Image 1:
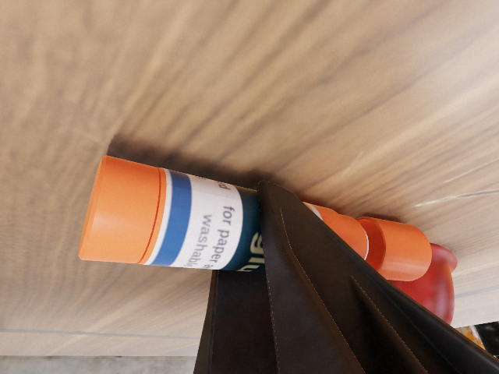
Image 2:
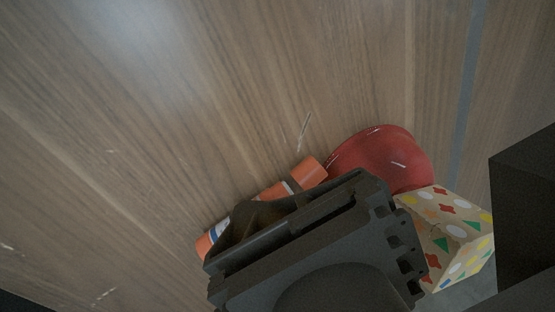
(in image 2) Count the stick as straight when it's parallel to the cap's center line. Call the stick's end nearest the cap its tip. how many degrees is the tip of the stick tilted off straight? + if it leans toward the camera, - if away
-10°

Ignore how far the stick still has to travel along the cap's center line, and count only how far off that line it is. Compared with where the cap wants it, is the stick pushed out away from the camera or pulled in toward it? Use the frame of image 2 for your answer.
Pulled in

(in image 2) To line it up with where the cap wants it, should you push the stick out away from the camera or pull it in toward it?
Push out

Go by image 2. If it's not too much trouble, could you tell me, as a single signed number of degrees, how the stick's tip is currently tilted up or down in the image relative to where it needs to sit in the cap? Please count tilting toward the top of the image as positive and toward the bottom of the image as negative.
-5°

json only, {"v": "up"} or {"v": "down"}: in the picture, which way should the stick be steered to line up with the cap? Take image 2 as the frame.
{"v": "down"}
